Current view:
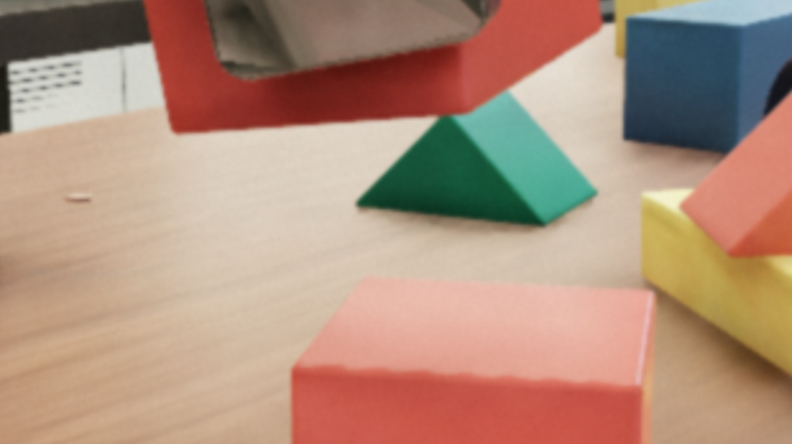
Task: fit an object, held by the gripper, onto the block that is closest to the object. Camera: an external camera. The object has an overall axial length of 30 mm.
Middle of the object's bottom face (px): (394, 82)
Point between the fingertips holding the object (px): (408, 15)
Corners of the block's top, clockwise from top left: (359, 273), (657, 287), (643, 387), (287, 365)
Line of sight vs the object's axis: 79.5°
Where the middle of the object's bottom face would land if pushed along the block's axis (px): (397, 329)
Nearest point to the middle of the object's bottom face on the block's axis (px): (485, 78)
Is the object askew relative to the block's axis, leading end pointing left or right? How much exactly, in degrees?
9.7° right
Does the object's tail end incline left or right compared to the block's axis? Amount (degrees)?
9.7° left
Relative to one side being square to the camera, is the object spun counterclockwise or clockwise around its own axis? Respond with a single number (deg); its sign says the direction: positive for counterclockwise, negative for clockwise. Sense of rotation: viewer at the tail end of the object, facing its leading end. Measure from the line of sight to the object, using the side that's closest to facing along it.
-29.6
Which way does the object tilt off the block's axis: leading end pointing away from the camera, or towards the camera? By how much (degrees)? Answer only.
1.7° away
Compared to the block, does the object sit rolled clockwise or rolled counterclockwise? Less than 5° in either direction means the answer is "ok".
Clockwise
